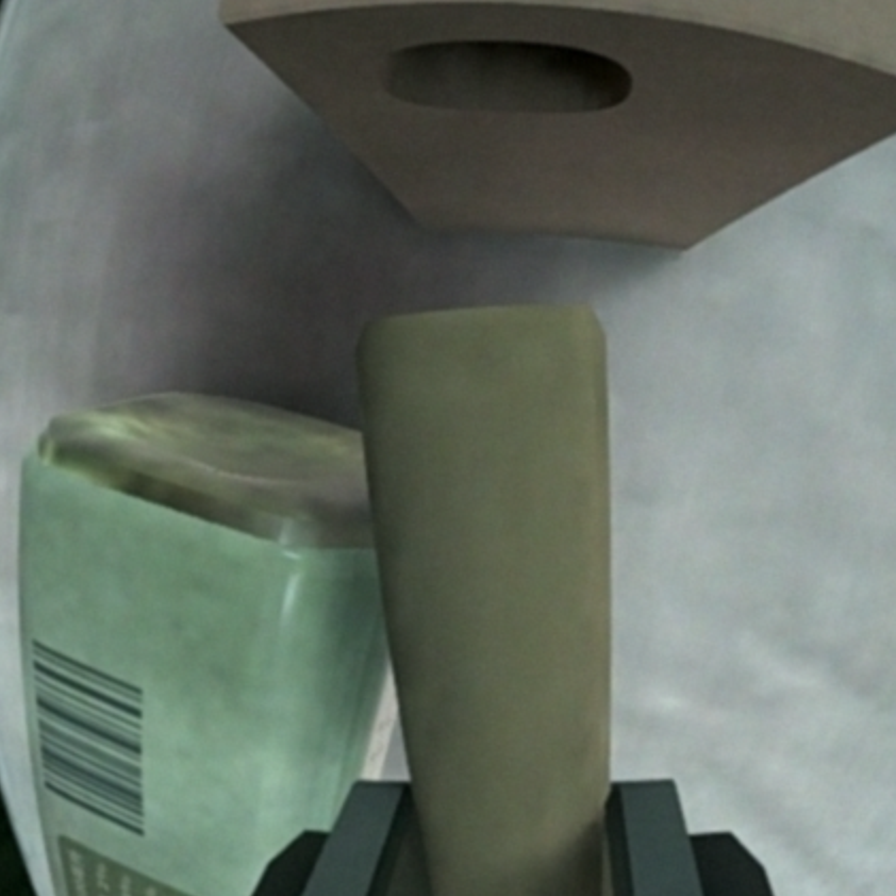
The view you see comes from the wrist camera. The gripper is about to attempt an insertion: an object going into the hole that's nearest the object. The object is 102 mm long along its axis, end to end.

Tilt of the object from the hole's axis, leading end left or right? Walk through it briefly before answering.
Leading end at [478, 313]
50 mm back along its center line: [517, 861]
If it were straight, that would be at [457, 861]
The difference has a component of 60.3 px right
At about 10.04 px/mm, that's 60.3 / 10.04 = 6.0 mm
Its rear end leans asin(6.0 / 50) = 7° that way, so its leading end points left
Final answer: Left
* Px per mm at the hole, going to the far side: 4.9
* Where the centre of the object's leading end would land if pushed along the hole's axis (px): [496, 79]
